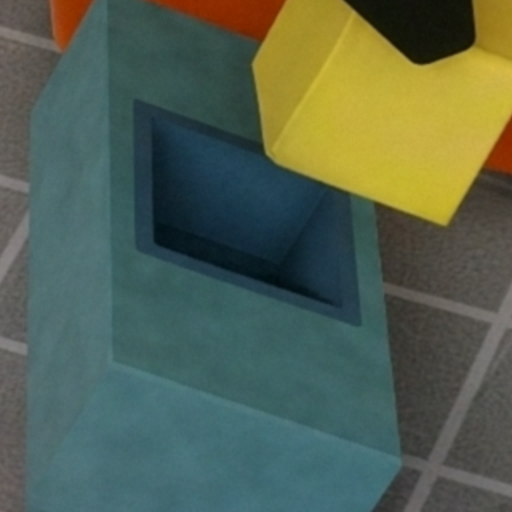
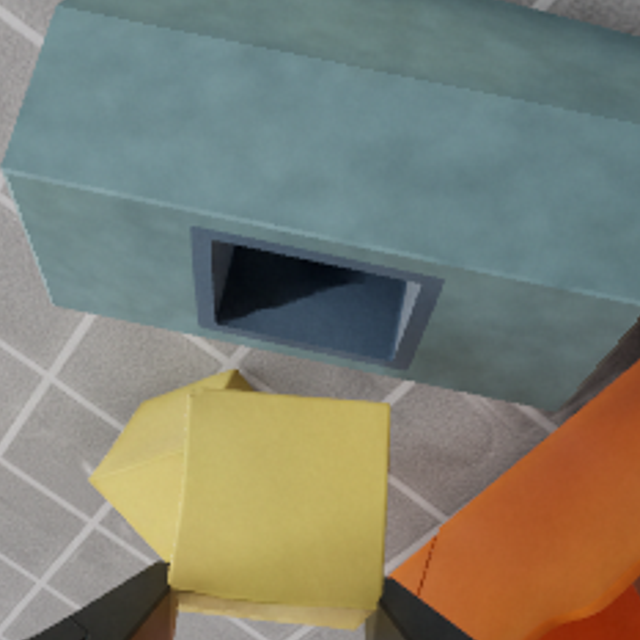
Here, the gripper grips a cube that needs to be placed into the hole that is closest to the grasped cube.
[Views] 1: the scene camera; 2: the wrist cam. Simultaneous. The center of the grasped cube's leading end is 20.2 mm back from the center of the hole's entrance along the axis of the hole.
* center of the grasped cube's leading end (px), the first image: (346,145)
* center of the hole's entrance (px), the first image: (245,211)
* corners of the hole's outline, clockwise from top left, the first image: (149,114), (331,180), (343,310), (153,244)
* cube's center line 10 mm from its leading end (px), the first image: (372,98)
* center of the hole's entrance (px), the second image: (309,305)
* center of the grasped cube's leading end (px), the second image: (283,424)
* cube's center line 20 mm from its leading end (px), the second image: (276,531)
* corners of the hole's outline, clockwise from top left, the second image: (210,239), (422,283), (392,361), (213,324)
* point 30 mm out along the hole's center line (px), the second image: (275,460)
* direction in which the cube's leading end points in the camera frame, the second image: [0.06, -0.94, 0.35]
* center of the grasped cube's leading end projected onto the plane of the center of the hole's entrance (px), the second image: (305,325)
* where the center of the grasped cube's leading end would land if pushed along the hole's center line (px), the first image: (294,229)
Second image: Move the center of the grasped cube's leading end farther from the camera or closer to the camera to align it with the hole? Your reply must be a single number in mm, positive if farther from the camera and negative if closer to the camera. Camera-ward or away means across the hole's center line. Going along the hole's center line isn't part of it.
-10
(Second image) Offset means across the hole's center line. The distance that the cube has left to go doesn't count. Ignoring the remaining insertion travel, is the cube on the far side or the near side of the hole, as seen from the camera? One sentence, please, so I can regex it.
It is on the far side.
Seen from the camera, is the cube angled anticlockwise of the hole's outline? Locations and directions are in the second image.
No
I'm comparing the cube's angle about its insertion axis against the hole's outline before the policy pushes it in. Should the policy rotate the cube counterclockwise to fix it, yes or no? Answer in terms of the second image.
Yes.
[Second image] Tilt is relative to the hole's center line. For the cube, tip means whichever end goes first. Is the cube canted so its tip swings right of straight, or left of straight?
Left
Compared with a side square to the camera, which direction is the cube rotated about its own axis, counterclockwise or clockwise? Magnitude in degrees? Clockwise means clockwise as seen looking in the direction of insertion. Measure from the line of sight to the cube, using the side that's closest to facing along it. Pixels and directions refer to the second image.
3° clockwise
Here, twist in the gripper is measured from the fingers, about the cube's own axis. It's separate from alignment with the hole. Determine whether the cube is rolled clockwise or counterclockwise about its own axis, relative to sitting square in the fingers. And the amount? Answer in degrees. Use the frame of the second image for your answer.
2° clockwise
